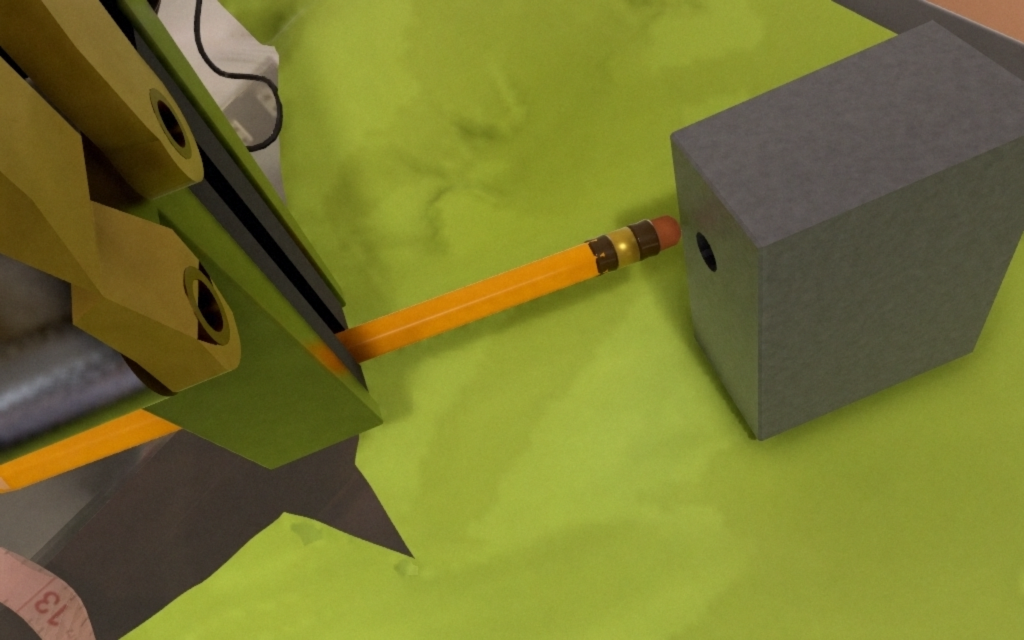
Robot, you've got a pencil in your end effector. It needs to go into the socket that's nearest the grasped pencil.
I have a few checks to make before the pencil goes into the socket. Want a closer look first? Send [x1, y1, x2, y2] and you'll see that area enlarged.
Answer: [560, 110, 780, 330]
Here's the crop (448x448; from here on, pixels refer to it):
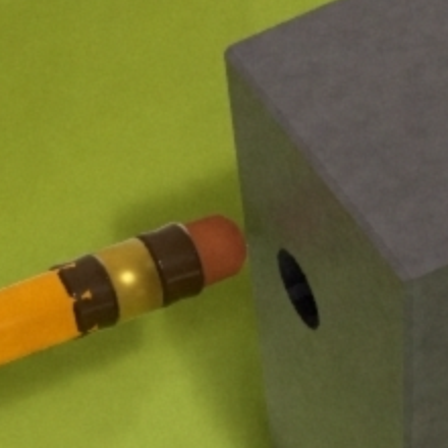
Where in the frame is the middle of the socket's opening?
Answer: (298, 289)
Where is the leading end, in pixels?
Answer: (238, 239)
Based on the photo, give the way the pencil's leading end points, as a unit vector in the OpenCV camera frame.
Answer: [0.93, -0.35, 0.10]
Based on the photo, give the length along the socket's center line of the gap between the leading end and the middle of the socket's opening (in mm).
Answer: 3.0 mm
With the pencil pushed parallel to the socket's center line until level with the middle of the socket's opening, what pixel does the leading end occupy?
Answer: (267, 227)
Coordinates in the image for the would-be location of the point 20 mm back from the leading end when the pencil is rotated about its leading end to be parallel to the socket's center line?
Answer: (43, 323)
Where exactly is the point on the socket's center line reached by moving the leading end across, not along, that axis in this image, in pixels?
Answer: (268, 302)
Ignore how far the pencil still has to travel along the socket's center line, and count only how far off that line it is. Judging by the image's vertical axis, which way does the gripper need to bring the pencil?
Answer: Down
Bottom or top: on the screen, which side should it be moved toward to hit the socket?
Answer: bottom
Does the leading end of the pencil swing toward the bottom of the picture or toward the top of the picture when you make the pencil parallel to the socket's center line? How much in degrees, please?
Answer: Up, 3 deg
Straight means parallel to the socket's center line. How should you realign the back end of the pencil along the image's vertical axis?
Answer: Tilt it down
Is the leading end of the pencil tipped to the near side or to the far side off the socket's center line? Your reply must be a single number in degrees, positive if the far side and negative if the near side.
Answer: 7
